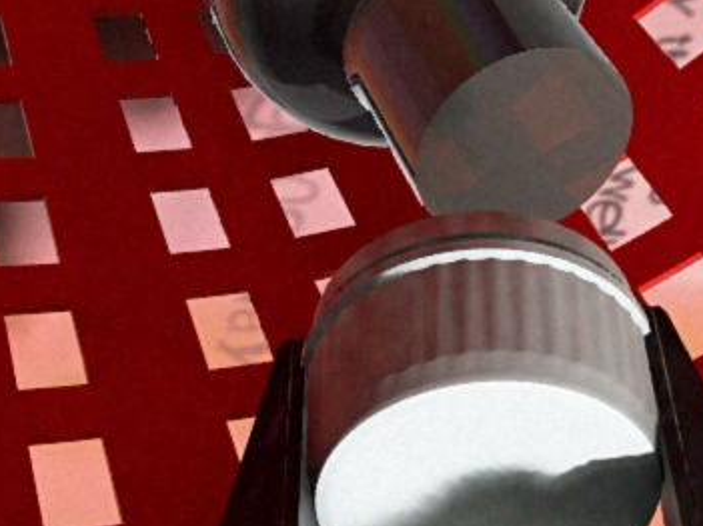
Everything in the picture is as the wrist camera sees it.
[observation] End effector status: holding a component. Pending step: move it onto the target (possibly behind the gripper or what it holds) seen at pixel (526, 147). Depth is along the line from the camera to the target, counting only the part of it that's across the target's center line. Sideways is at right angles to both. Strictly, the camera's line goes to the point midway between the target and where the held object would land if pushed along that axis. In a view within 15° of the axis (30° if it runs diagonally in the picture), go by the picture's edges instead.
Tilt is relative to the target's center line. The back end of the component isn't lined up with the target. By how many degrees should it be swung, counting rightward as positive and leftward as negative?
+17°

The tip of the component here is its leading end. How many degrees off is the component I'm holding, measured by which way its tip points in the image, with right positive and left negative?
17°

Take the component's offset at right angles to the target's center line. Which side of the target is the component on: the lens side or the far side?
the far side

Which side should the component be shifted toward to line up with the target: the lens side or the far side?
the lens side

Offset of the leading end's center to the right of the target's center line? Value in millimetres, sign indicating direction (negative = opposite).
-12.5

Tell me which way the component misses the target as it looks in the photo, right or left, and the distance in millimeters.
Left, 12.5 millimeters
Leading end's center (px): x=474, y=328
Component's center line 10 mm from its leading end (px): x=482, y=415
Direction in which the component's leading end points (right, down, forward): [-0.06, -0.62, 0.78]
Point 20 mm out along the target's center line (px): x=619, y=287
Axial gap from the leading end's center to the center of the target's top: 12.2 mm
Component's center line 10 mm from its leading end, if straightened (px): x=518, y=408
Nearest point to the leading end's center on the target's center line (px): x=580, y=228
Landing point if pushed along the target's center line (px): x=427, y=242
